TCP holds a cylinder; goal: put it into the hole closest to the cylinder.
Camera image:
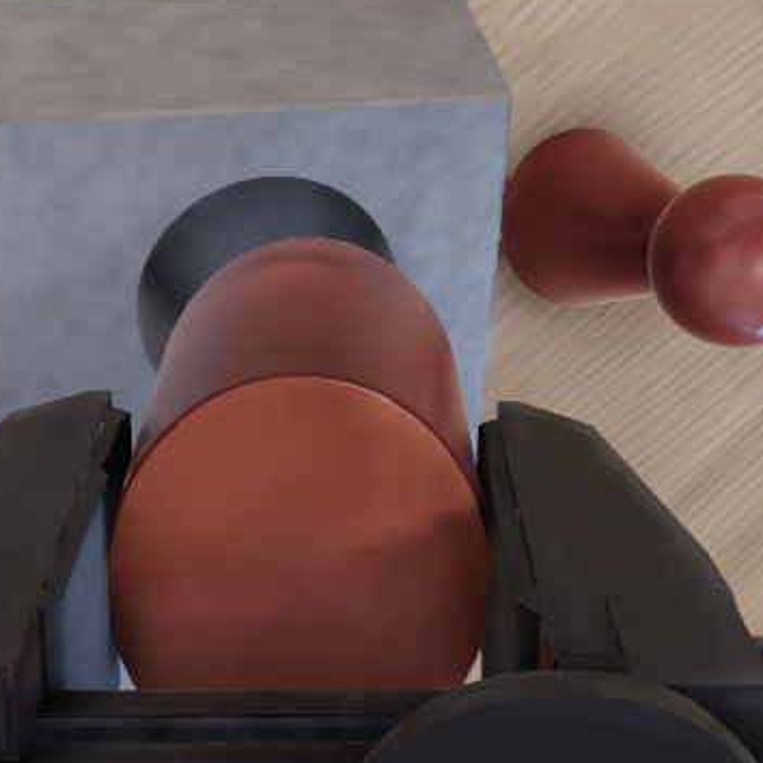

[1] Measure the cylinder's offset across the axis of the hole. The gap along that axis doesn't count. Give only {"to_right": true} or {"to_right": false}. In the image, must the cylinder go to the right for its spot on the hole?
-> {"to_right": false}
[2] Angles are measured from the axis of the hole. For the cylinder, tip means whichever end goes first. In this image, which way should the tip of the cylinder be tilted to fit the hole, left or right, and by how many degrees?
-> Left, 5 degrees
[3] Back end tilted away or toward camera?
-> toward
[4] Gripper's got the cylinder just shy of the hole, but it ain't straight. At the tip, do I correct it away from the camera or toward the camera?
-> Toward
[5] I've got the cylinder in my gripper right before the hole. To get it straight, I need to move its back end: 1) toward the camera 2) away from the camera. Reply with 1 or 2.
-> 2
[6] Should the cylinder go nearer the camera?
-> No
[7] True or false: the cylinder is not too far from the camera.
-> True
